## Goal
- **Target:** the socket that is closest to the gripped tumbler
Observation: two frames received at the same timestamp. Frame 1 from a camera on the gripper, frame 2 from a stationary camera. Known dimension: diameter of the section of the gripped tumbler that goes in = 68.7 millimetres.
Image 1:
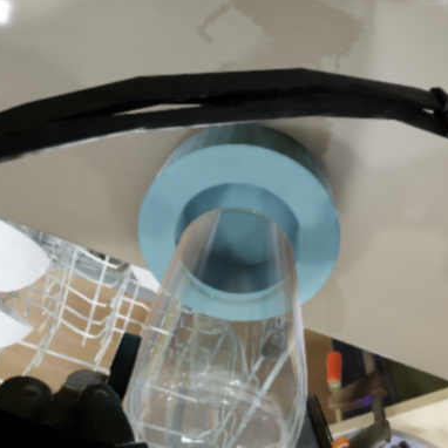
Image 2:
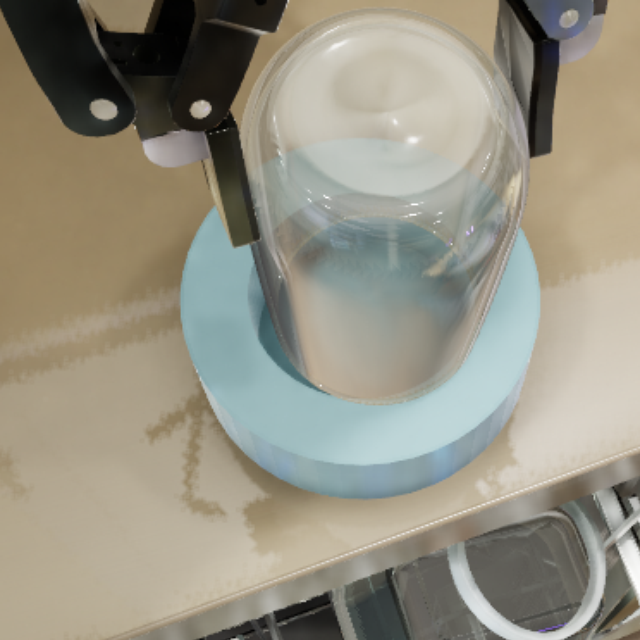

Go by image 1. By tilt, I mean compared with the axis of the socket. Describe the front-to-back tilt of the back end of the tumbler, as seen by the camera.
Leaning away from the camera
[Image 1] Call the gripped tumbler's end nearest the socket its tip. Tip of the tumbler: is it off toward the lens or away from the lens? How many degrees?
Toward the lens, 3°
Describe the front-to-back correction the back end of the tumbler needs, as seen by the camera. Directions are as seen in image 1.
Leaning toward the camera
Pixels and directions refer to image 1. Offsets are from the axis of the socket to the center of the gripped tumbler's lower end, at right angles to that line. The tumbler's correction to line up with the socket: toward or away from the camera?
Toward
